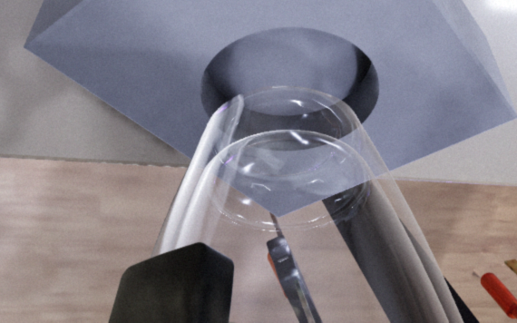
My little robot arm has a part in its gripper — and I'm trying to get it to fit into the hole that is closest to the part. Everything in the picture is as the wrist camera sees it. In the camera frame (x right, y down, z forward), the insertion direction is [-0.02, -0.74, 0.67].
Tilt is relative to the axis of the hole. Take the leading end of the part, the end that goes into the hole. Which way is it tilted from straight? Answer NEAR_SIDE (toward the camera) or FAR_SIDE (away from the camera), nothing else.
FAR_SIDE
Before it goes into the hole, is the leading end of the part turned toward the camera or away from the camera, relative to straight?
away
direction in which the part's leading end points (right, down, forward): [-0.05, -0.70, 0.71]
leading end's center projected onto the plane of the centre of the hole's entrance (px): (280,106)
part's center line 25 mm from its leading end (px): (286,210)
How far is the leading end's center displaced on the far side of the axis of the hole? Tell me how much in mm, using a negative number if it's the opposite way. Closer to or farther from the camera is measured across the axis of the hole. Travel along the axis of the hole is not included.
4.5
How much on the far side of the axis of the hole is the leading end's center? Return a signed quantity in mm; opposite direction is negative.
4.5
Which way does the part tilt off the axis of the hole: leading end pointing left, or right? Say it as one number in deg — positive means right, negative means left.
-2
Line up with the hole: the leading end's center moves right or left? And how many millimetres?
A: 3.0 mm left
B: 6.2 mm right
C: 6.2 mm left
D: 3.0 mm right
D
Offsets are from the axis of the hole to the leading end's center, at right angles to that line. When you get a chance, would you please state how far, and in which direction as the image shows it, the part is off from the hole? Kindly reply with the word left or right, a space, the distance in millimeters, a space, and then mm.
left 3.0 mm
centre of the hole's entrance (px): (289,96)
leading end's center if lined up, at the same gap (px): (290,128)
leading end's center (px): (281,138)
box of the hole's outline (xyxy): [200, 27, 379, 150]
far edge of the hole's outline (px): (290,150)
